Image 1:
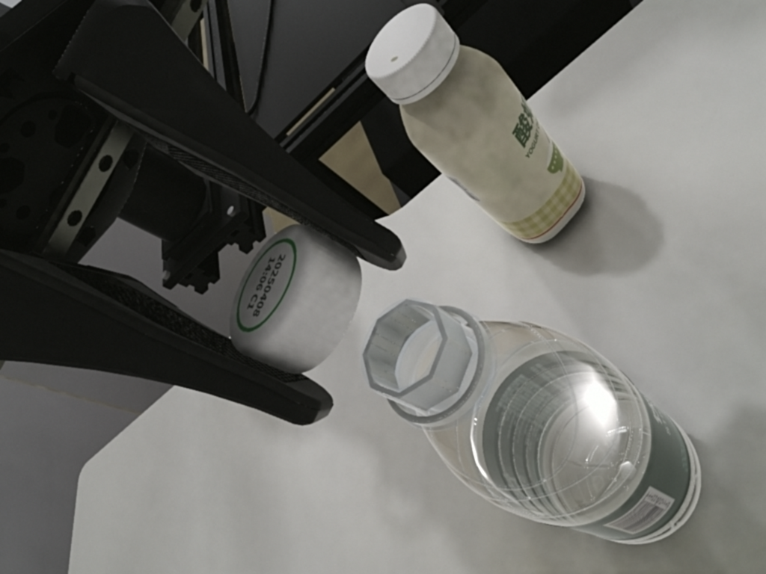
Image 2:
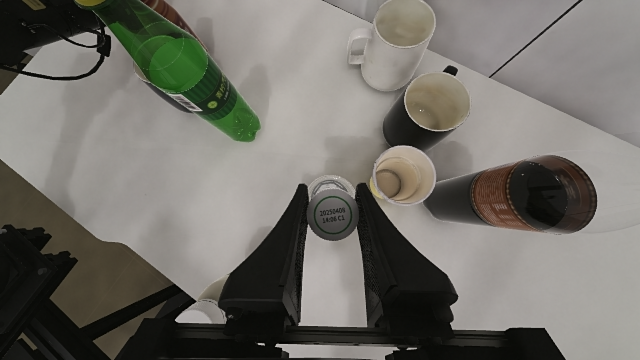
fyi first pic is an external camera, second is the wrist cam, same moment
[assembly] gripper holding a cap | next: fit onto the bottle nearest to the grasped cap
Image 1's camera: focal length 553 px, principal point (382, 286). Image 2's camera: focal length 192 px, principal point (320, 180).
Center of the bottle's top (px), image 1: (400, 345)
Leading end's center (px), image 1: (317, 309)
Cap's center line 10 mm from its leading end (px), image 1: (281, 292)
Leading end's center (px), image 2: (332, 211)
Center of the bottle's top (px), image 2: (329, 197)
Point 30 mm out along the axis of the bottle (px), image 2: (328, 194)
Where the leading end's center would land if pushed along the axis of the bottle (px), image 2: (332, 210)
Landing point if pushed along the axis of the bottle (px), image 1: (371, 338)

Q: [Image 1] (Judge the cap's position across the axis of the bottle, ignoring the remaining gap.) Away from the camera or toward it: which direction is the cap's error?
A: Away from the camera.

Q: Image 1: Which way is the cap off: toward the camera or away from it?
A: Away from the camera, 10.0 mm.

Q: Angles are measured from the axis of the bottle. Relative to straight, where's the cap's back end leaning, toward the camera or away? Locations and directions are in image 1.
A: It's leaning away from the camera.
